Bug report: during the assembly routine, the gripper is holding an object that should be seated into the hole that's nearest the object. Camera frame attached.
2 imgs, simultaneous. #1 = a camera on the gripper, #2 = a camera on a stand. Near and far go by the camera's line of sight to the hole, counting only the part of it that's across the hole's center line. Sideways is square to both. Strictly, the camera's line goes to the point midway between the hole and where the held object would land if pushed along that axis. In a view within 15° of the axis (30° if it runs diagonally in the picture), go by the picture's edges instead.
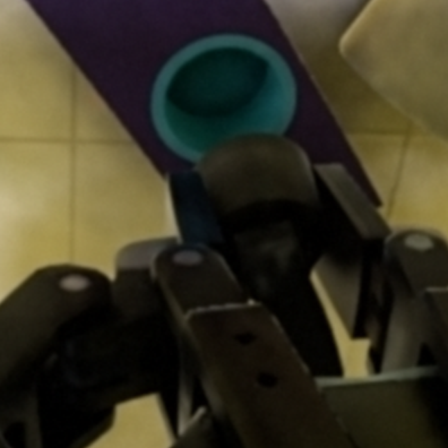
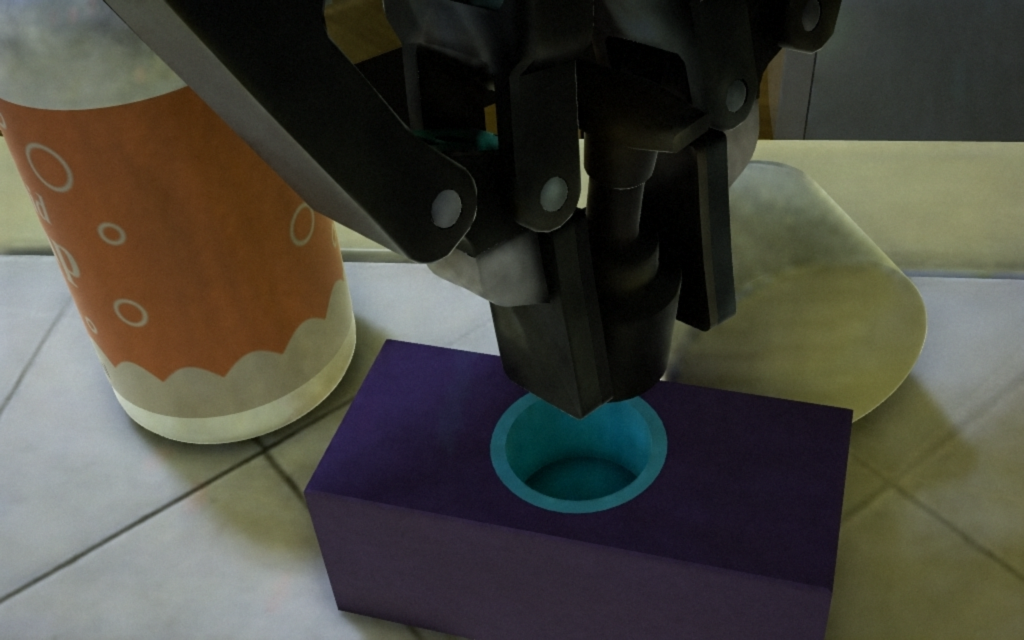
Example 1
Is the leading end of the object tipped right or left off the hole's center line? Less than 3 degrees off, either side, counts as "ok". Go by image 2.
Left
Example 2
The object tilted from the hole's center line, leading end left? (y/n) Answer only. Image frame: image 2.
Yes
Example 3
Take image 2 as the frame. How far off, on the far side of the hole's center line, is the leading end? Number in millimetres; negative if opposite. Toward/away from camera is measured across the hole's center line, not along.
-2
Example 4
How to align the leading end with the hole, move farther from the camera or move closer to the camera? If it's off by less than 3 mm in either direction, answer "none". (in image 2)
none
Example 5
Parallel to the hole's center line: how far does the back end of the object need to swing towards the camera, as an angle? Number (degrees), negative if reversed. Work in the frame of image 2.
-5
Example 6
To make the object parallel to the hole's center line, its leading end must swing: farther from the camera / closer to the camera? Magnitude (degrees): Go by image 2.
5 degrees closer
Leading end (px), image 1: (249, 179)
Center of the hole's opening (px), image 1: (224, 103)
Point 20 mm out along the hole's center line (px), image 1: (236, 143)
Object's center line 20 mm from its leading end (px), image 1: (267, 244)
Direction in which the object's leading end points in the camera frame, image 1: [-0.03, -0.65, 0.76]
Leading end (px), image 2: (597, 348)
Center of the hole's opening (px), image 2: (578, 443)
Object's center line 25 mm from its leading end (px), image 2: (612, 249)
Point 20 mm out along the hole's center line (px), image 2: (574, 371)
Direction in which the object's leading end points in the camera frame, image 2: [-0.05, 0.68, 0.73]
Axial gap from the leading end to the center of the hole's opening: 28 mm
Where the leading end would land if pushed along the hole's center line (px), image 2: (600, 450)
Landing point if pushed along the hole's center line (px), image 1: (230, 119)
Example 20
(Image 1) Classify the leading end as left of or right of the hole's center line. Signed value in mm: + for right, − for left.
0
